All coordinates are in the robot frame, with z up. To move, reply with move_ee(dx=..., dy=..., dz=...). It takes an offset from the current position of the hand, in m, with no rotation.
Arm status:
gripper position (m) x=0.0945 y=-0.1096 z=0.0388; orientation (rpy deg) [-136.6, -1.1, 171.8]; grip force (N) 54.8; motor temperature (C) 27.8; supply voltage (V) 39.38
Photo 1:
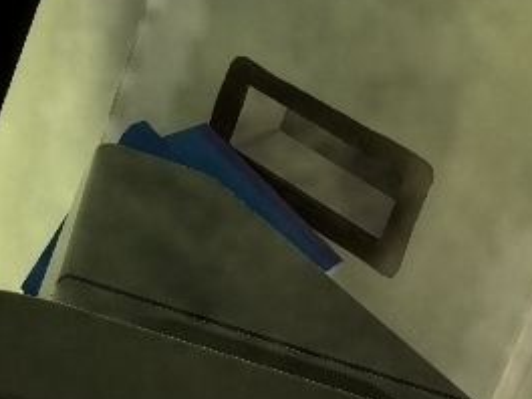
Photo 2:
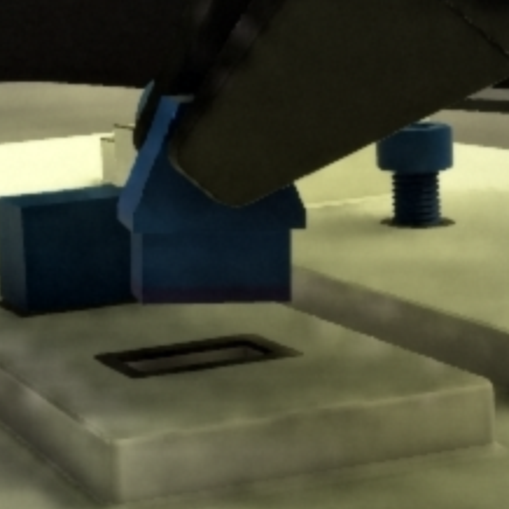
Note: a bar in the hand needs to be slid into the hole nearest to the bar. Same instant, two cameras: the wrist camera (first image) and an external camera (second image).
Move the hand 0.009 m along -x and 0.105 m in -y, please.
move_ee(dx=-0.0090, dy=-0.1050, dz=0.0000)
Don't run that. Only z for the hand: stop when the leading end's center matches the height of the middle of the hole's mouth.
move_ee(dx=0.0000, dy=0.0000, dz=-0.0085)
